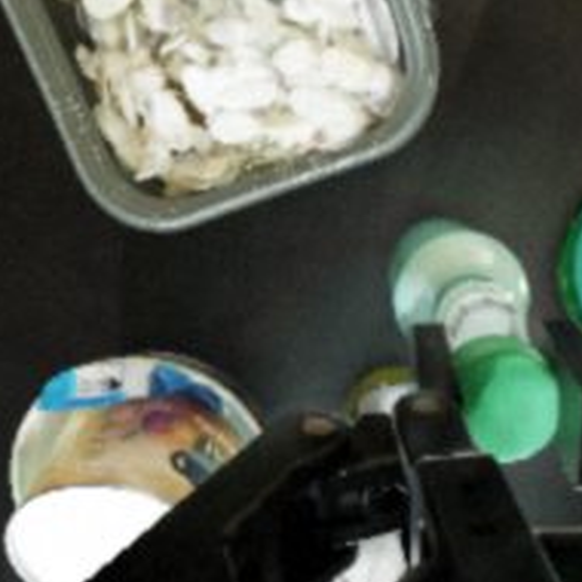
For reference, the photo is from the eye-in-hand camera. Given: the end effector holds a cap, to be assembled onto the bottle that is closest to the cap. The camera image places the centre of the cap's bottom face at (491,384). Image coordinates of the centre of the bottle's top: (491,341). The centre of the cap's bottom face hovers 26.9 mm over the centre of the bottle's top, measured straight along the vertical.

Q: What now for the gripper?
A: Shift the cap 3.9 mm right and 4.5 mm toward the top of the picture. Then push it straight on.

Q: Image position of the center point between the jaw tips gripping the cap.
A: (491,360)

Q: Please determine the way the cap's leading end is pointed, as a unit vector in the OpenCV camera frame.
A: [0.00, -0.25, 0.97]

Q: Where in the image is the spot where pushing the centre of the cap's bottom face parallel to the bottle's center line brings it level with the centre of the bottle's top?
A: (475,357)
